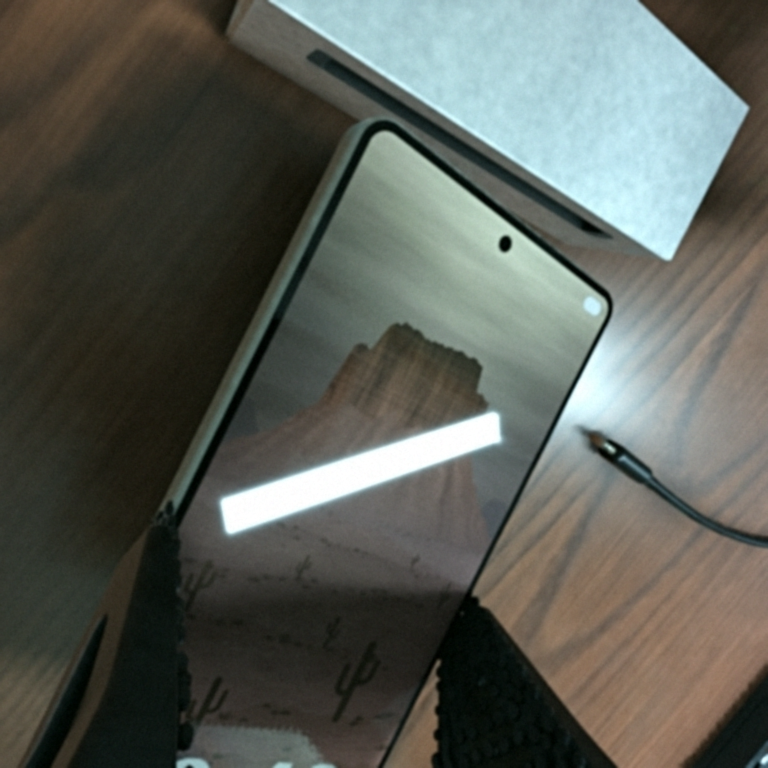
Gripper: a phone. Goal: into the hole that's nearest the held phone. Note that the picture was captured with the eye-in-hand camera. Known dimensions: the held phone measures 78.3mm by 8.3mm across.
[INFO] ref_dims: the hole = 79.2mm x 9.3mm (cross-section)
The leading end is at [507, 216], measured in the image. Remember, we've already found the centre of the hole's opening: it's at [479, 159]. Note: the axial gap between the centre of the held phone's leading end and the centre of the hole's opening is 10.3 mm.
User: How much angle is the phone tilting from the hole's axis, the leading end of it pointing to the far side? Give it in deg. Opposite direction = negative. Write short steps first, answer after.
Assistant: If it were straight, the phone would be seen about 79° from end-on
It's seen about 71° from end-on
Its back end leans 79 - 71 = 8° to the near side, so its leading end points to the far side
Answer: 8
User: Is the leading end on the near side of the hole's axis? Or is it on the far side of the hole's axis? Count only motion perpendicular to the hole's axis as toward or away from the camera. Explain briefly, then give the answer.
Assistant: Leading end at [507, 216], hole at [479, 159]
Gap along the axis ≈ 10.3 mm
Pushed straight in, it lands at [528, 170]
Its miss has a component of 9.6 px to the near side
Scale that way ≈ 1.25 px/mm
Offset = 9.6 / 1.25 = 7.7 mm
Answer: near side
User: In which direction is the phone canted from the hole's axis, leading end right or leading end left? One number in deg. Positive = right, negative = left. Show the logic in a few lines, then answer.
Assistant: Leading end at [507, 216]
50 mm back along its center line: [403, 422]
If it were straight, that would be at [411, 422]
The difference has a component of 8.2 px left
At about 4.48 px/mm, that's 8.2 / 4.48 = 1.8 mm
Its back end leans asin(1.8 / 50) = 2° that way, so its leading end points right
Answer: 2
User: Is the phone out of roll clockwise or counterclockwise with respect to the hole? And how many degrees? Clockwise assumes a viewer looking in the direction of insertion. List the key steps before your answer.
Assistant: Across its leading end, its midline runs from [375, 111] to [604, 293]
Matched to the hole, that would run from [371, 113] to [610, 294]
So it's rolled about 3° clockwise
Answer: 3 deg clockwise
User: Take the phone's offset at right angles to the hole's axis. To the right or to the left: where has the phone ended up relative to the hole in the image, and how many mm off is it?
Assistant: To the right, 10.8 mm
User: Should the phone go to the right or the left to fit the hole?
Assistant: It should go to the left.
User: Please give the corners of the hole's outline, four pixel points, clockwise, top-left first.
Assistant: [319, 66], [332, 58], [607, 233], [582, 230]
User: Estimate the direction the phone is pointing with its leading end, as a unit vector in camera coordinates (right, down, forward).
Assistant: [0.45, -0.89, -0.02]
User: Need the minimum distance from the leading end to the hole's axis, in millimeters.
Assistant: 13.2
